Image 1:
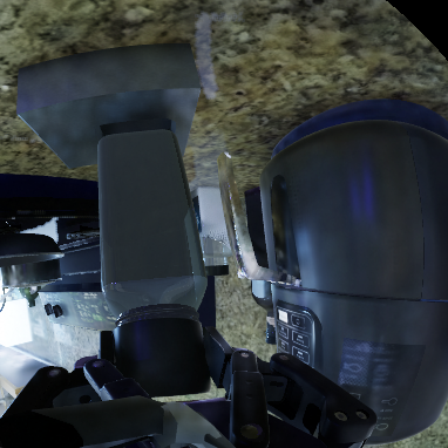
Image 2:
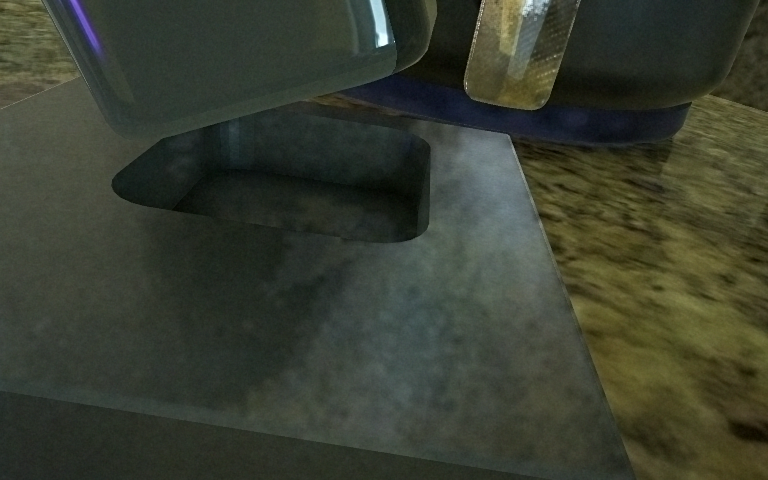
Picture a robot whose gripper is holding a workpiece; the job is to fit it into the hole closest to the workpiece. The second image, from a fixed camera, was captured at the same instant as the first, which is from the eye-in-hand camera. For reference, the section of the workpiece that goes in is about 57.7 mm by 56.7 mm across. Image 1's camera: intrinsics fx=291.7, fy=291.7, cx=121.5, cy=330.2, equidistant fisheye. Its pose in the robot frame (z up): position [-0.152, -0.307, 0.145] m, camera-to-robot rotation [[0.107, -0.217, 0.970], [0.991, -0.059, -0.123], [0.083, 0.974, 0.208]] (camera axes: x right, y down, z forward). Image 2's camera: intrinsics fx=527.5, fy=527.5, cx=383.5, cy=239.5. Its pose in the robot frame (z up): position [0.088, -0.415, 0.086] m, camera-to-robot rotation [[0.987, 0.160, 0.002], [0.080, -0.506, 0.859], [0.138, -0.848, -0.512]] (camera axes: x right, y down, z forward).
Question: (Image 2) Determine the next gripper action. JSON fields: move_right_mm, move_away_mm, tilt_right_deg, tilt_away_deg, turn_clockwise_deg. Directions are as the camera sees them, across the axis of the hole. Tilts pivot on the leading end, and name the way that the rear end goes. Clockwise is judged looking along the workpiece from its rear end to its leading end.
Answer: {"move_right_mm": -0.1, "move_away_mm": 0.0, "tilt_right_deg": 23, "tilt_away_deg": -7, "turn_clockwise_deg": -2}
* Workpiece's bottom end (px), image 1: [139, 156]
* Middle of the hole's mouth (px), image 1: [137, 137]
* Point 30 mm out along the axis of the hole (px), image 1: [140, 171]
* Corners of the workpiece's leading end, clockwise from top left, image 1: [98, 134], [175, 127], [173, 175], [109, 181]
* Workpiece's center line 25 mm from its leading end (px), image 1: [142, 179]
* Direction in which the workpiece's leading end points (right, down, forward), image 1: [-0.06, -0.98, 0.21]
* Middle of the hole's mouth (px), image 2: [297, 158]
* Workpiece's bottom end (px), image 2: [302, 80]
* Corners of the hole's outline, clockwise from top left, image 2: [86, 196], [213, 99], [430, 134], [429, 252]
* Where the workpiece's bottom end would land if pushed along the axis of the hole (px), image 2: [297, 158]
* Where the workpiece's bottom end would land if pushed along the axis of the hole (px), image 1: [137, 137]
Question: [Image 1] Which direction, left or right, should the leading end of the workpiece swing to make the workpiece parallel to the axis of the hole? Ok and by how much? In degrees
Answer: 1° right
